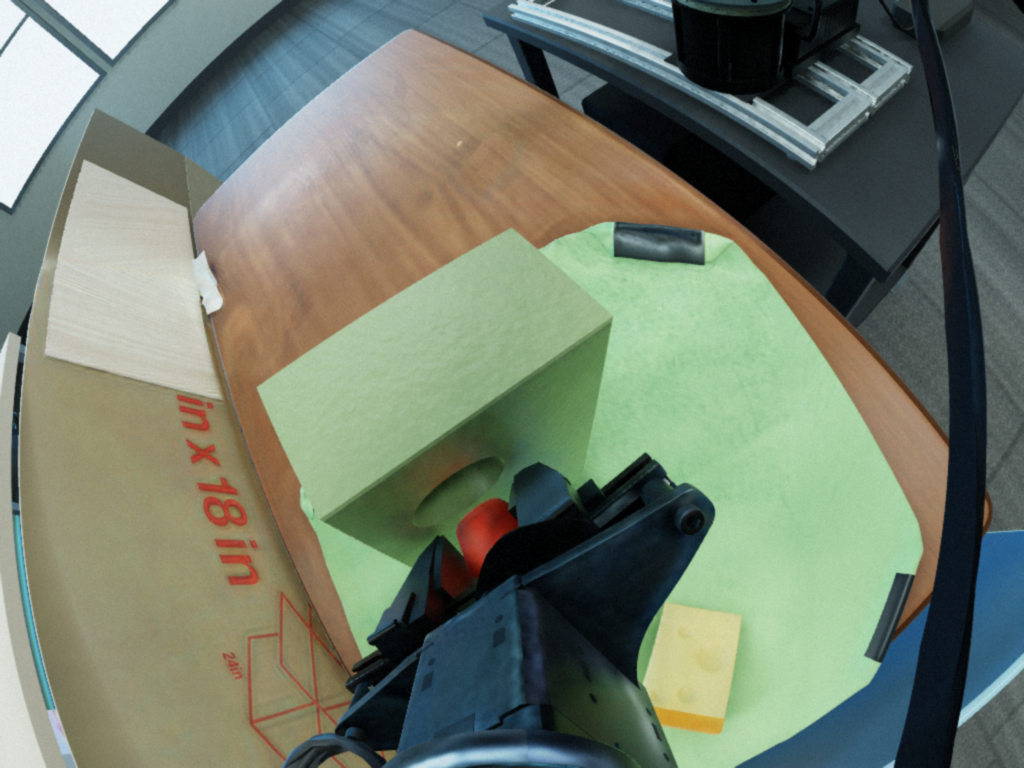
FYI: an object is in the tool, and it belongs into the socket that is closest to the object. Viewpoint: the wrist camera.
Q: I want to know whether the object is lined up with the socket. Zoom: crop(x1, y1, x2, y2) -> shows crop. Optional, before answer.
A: crop(370, 430, 550, 610)
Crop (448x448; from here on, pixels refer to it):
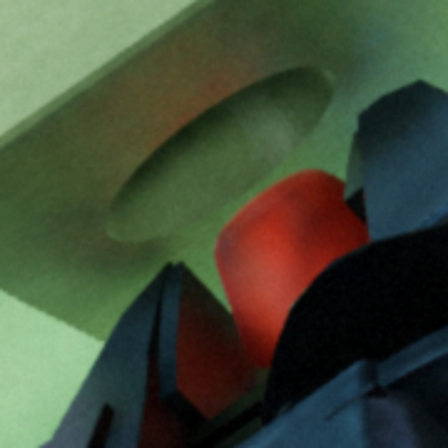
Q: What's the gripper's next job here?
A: Swing the object's rear end 14° towards the camera, pivoting on its leading end. Shift the object 9.6 mm towards the camera. Then slide it straight in.
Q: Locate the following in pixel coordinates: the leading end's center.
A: [256, 196]
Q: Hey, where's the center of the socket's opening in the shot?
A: [223, 158]
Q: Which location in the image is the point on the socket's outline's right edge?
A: [333, 78]
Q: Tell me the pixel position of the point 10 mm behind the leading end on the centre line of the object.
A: [307, 261]
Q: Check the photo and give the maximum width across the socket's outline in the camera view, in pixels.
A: 273 px
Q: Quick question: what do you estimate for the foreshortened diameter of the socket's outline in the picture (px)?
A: 90 px
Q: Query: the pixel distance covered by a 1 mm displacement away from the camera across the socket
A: 2.8
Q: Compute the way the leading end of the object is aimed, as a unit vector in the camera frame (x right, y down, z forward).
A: [-0.62, -0.76, 0.20]
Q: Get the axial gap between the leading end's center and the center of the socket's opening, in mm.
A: 3.1 mm
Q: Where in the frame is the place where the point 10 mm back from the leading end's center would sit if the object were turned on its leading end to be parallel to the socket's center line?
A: [304, 260]
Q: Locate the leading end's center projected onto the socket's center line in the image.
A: [239, 179]
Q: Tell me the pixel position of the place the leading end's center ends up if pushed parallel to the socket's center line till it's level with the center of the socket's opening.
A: [241, 176]
